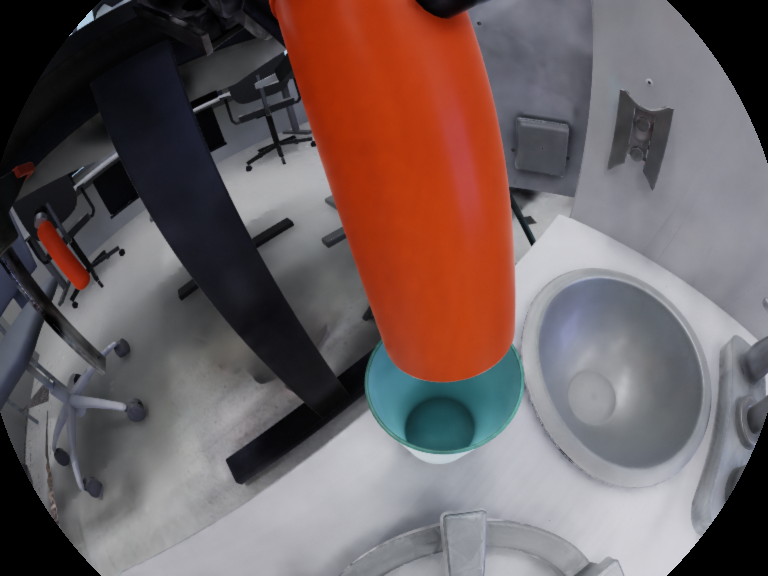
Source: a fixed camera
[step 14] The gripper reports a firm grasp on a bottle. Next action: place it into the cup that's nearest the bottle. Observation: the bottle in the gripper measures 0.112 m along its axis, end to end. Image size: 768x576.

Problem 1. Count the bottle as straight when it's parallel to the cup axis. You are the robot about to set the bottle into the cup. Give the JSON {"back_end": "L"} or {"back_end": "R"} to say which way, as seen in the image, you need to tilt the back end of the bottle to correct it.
{"back_end": "R"}

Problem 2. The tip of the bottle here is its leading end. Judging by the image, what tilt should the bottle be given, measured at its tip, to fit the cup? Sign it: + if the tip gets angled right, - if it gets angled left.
-9°

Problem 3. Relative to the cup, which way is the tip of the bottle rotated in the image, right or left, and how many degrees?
Right, 9 degrees

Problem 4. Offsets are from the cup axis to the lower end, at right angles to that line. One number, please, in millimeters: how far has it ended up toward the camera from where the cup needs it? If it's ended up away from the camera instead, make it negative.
-5.6 mm

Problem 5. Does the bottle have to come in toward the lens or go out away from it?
in

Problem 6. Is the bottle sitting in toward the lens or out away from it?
out

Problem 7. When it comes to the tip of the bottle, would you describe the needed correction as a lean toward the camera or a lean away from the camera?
Away

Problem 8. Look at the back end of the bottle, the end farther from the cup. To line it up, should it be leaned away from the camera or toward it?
Toward it
